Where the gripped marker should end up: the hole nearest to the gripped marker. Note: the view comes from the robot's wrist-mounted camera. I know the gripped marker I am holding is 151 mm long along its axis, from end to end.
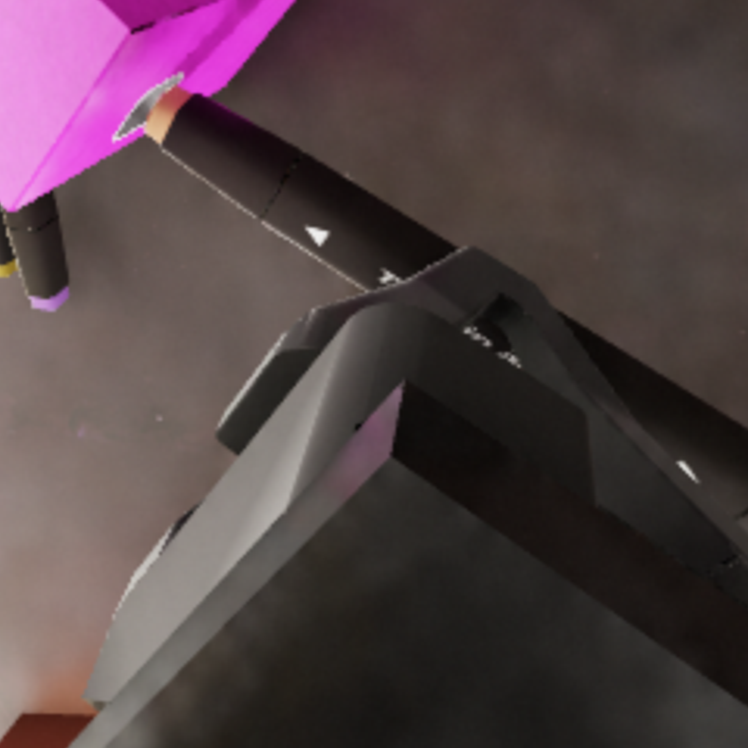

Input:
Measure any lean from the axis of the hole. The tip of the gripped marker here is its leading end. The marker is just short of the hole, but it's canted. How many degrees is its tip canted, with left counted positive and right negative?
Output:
+12°
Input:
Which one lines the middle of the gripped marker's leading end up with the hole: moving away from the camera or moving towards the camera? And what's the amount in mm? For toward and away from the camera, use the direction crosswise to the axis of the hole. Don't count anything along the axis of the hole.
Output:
Can't tell exactly from this view: somewhere between 7.0 mm towards and 7.0 mm away. A closer look or another angle would help.
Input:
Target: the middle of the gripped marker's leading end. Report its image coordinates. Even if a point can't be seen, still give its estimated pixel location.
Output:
(158, 106)
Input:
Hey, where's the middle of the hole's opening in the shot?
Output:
(148, 107)
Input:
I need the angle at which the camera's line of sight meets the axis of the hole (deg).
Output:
78 degrees
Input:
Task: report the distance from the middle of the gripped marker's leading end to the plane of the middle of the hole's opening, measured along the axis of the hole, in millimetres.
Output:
1.8 mm
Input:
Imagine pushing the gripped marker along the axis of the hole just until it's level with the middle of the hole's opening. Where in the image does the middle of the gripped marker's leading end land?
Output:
(152, 100)
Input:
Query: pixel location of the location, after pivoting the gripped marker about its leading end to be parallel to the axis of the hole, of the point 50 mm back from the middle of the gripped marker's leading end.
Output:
(335, 285)
